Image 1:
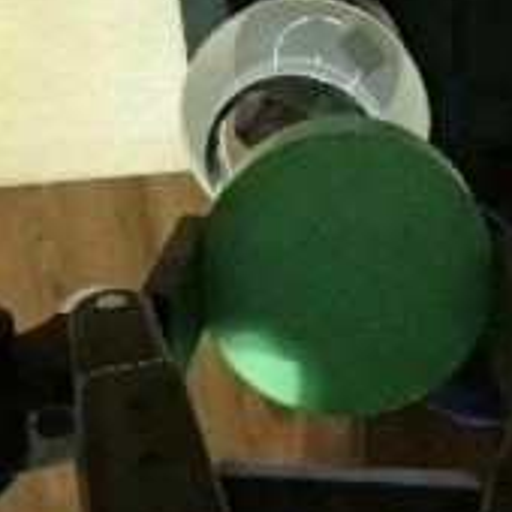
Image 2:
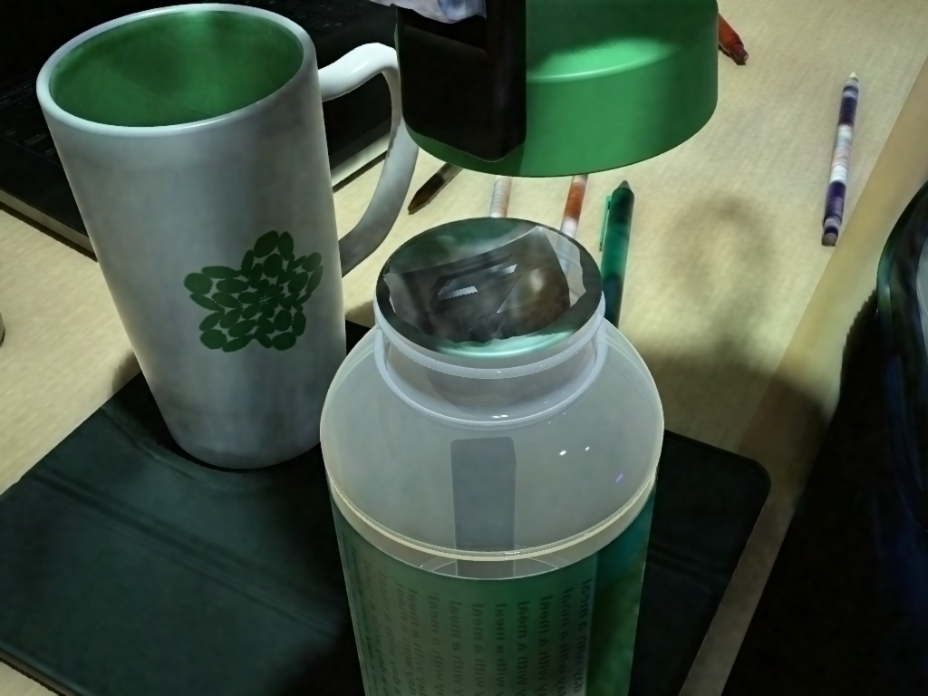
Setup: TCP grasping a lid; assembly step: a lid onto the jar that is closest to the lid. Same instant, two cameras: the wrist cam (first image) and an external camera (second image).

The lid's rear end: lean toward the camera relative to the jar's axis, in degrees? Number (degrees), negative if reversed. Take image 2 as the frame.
-3.6

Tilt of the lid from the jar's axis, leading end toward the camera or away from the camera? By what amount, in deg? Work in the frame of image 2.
3.6° toward

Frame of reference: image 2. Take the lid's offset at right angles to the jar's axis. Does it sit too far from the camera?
Yes.

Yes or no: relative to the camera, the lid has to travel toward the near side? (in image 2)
Yes
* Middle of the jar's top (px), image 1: (293, 161)
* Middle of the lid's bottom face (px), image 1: (344, 248)
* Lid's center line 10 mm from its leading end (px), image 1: (344, 265)
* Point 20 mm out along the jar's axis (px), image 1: (287, 187)
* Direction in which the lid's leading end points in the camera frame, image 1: [0.01, -0.16, 0.99]
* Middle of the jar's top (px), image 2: (488, 279)
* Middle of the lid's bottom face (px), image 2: (558, 102)
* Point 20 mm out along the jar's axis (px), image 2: (486, 200)
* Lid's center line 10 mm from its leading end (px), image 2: (555, 53)
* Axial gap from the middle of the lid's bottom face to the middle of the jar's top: 37.3 mm
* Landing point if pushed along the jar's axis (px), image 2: (554, 257)
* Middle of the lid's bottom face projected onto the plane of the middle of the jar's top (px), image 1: (345, 189)

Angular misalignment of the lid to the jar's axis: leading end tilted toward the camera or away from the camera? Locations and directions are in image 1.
Away
